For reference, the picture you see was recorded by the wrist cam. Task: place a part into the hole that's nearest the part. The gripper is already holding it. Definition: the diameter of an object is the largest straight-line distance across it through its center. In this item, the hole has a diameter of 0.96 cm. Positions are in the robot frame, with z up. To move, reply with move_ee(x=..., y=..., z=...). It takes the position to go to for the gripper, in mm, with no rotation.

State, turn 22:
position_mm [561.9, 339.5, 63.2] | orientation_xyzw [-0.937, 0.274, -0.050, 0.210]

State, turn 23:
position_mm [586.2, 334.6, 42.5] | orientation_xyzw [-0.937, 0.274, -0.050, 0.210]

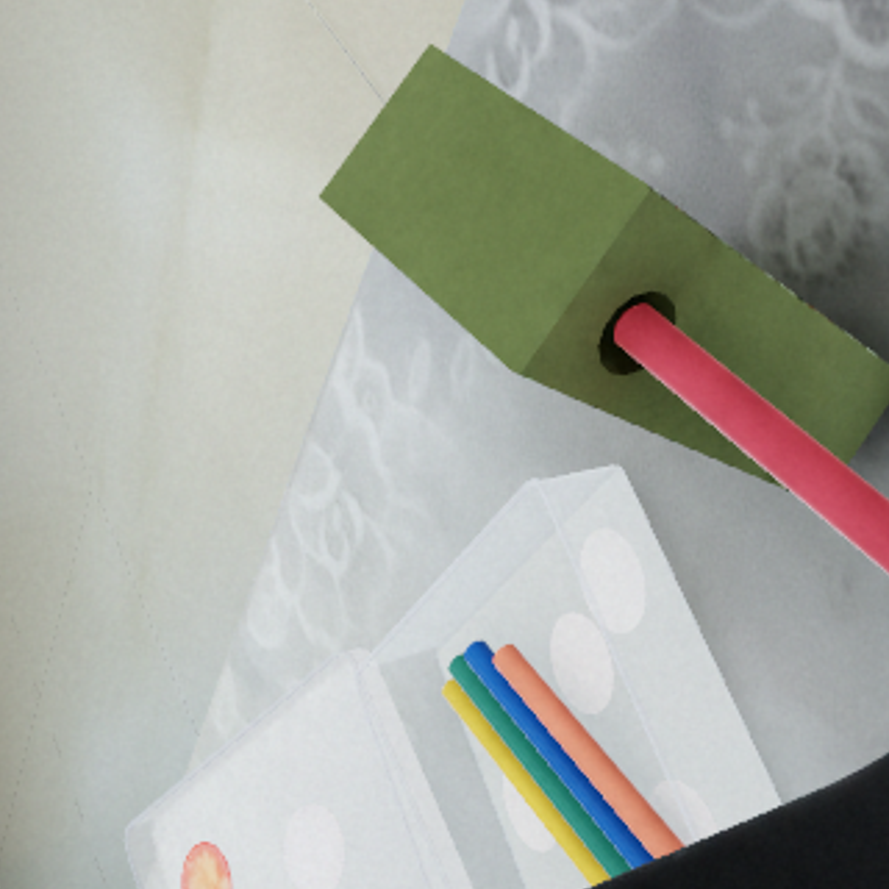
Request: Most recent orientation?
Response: [-0.937, 0.274, -0.050, 0.210]
